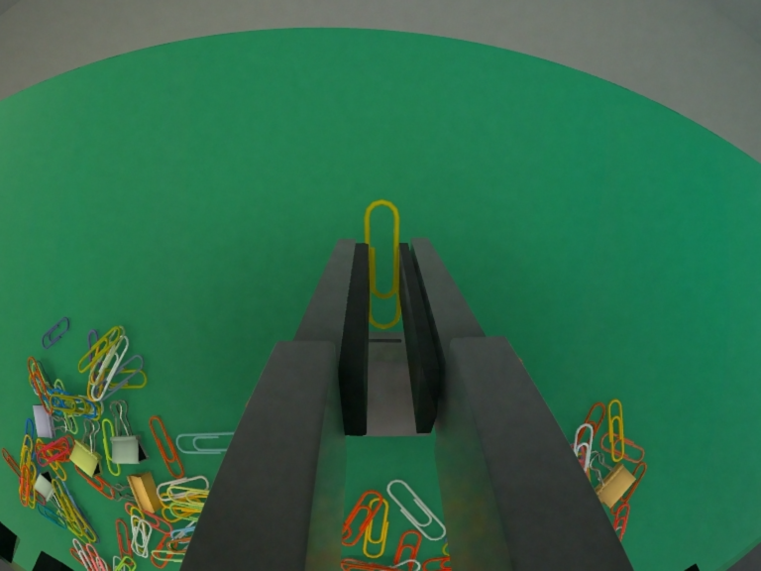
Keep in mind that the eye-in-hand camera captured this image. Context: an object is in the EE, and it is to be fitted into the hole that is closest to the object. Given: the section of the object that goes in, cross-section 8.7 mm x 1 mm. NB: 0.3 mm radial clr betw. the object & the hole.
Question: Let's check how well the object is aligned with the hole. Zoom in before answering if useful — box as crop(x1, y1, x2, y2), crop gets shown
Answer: crop(260, 160, 480, 380)
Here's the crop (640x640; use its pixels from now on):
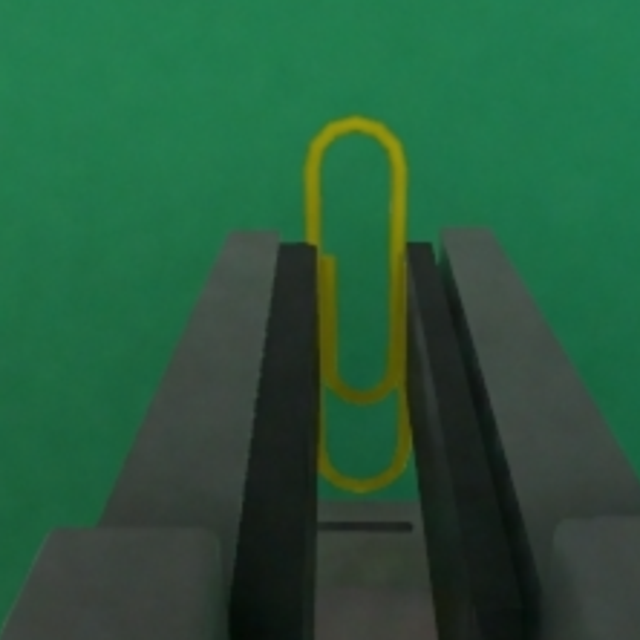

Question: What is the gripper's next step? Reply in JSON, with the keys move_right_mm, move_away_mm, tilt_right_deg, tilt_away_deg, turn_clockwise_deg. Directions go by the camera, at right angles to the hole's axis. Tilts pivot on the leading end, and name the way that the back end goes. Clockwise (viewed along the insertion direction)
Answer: {"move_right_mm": 0.3, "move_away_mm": 2.8, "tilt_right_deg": 1, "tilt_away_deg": 1, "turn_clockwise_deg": -1}
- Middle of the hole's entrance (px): (363, 526)
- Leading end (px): (360, 492)
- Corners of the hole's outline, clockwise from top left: (313, 521), (413, 521), (414, 531), (312, 531)
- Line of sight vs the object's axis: 59°
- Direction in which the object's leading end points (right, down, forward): [0.00, 0.91, 0.41]
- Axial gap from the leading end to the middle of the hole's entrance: 5.3 mm
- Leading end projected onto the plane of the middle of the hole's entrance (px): (359, 543)
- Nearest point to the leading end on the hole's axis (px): (364, 476)
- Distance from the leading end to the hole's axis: 2.8 mm
